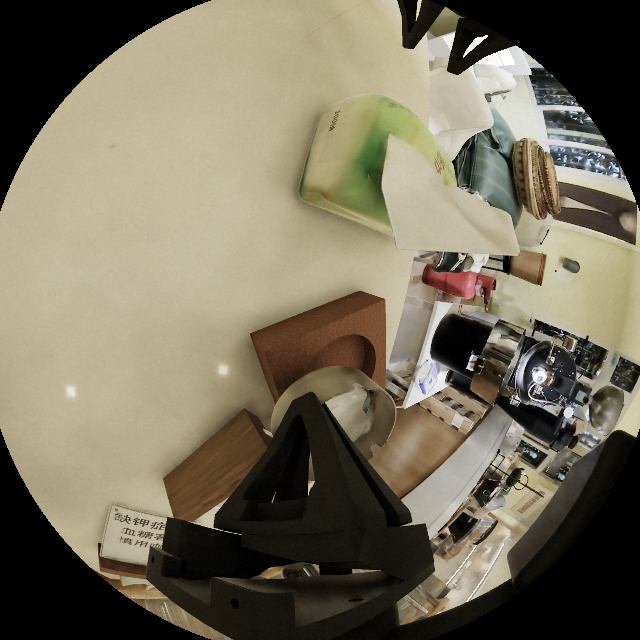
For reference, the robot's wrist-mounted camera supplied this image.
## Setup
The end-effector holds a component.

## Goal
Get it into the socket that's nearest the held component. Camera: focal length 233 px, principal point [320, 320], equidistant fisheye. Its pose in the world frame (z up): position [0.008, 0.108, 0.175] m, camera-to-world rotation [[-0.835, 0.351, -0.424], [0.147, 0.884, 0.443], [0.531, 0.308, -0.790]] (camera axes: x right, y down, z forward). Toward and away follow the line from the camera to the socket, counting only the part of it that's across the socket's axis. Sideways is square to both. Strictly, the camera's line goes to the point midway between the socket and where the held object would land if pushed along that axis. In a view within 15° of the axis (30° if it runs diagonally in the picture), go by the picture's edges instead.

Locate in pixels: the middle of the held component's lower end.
[325, 414]

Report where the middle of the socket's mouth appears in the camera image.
[341, 378]

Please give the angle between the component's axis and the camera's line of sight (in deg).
46.2

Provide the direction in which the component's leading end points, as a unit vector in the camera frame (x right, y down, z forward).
[-0.39, -0.27, 0.88]

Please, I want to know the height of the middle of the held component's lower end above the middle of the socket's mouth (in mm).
28.0

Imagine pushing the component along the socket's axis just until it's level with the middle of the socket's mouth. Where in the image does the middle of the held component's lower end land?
[306, 393]

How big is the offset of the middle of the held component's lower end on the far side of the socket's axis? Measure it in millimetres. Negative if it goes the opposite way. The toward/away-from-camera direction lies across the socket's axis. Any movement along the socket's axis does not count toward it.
-18.7

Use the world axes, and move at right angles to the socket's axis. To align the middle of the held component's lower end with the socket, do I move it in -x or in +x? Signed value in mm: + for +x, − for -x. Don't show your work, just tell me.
-34.7

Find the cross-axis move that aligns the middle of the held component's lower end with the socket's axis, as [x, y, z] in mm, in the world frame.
[-34.7, 4.0, 0.0]

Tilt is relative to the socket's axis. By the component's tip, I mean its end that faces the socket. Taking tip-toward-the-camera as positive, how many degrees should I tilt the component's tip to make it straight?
8.4 degrees

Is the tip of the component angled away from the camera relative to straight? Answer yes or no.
yes

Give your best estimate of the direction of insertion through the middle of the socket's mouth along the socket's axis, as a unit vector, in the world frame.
[0.00, 0.00, -1.00]
